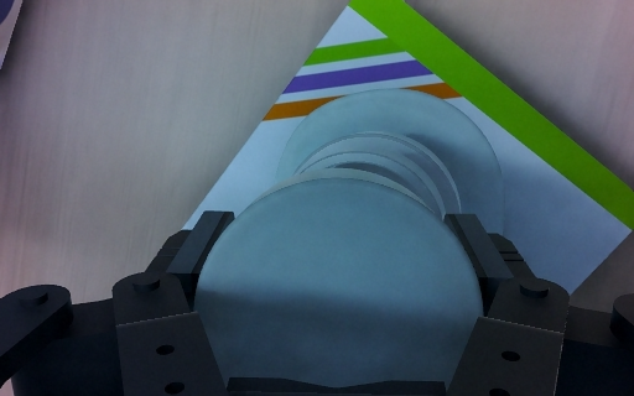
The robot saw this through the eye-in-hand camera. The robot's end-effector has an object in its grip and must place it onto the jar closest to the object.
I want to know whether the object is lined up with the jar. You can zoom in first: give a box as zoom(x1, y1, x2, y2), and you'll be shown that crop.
zoom(180, 46, 530, 396)
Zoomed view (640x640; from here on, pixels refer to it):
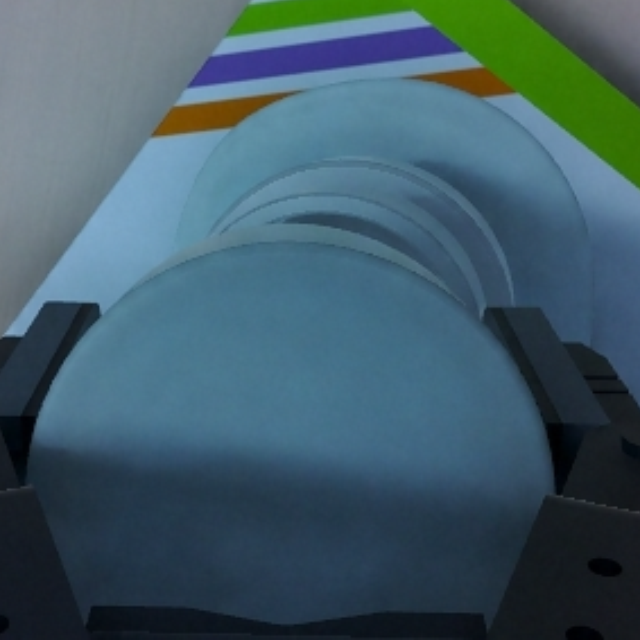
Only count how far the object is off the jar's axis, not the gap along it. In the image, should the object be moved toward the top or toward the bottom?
Top
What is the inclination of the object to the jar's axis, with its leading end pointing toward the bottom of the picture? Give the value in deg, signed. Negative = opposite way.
1
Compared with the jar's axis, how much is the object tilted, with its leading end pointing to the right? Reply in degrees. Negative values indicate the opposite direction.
-11
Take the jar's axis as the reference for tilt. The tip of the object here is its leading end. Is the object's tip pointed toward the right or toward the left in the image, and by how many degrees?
Toward the left, 11°
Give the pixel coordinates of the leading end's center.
(289, 446)
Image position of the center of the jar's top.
(323, 350)
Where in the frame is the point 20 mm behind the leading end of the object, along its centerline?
(288, 498)
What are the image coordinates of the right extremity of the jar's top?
(486, 357)
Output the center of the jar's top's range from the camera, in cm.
16.3 cm
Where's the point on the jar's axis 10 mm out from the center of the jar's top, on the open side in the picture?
(311, 365)
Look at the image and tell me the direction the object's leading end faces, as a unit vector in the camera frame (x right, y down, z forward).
[0.04, -0.12, 0.99]
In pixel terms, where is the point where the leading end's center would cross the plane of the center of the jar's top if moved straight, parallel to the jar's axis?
(322, 398)
